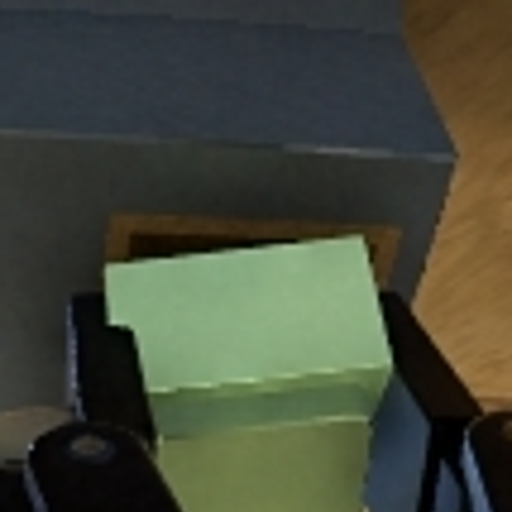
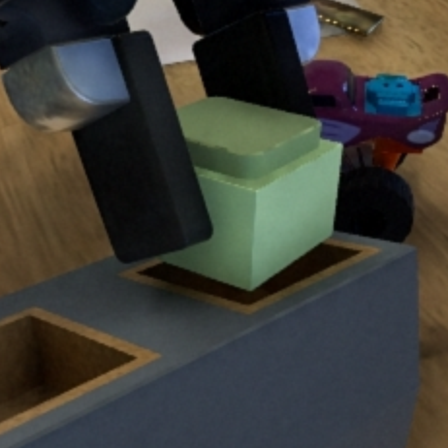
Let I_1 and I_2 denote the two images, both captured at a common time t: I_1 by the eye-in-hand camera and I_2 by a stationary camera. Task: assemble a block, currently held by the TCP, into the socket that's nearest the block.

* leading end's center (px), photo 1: (237, 327)
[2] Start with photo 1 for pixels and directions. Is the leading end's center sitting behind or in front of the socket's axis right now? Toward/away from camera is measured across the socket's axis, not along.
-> in front
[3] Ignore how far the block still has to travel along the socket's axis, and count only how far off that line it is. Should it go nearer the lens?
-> No
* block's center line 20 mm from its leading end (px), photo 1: (256, 459)
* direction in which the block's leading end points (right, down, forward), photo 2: [-0.05, 0.86, 0.52]
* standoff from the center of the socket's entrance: 4.3 mm
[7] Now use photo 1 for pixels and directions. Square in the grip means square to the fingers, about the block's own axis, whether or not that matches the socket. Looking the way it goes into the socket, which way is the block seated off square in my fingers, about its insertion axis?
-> Counterclockwise
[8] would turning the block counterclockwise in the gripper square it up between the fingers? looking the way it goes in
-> no
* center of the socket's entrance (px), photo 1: (235, 332)
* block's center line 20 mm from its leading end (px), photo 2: (230, 142)
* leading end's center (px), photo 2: (226, 239)
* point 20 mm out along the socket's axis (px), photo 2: (238, 162)
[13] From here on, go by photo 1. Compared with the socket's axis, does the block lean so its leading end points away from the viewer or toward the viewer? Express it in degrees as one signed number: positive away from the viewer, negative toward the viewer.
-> -11
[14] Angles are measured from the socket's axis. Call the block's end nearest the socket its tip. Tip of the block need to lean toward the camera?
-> No
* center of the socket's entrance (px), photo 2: (248, 262)
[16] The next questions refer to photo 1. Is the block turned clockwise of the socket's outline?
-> No.
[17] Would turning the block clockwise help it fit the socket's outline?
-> Yes.
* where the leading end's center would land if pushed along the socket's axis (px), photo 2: (228, 260)
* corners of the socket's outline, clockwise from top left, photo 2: (135, 272), (248, 227), (363, 251), (248, 305)
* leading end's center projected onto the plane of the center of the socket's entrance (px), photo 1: (233, 306)
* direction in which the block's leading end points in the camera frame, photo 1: [0.01, -0.77, 0.64]
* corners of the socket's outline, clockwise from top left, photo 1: (130, 231), (378, 243), (325, 420), (103, 413)
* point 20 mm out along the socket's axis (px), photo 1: (255, 441)
